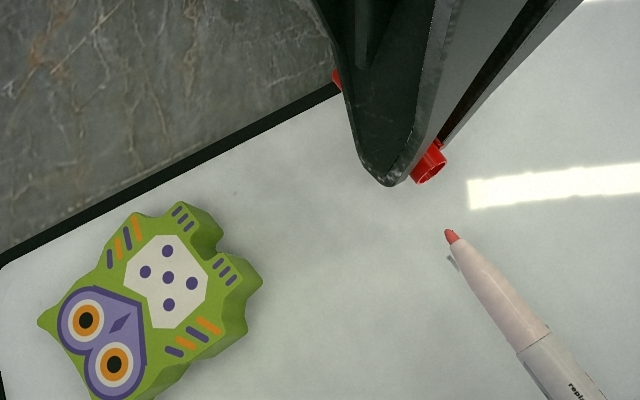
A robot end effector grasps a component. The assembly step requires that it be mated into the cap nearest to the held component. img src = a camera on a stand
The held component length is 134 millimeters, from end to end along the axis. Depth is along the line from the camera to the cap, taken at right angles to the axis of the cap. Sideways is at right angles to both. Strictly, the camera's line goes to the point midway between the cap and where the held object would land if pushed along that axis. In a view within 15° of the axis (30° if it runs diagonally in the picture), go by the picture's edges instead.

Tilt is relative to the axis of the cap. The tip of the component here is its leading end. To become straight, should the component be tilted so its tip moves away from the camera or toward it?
It should be tilted so its tip moves toward the camera.
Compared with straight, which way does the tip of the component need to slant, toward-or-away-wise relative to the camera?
Toward the camera
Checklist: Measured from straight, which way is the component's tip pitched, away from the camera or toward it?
The tip is pitched 8° away from the camera.
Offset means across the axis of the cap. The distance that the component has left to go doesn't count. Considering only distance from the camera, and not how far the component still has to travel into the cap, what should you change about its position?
Move it farther from the camera
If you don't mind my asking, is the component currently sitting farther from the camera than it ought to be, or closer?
closer
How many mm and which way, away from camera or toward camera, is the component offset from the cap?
7.1 mm toward the camera.
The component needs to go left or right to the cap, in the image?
Right
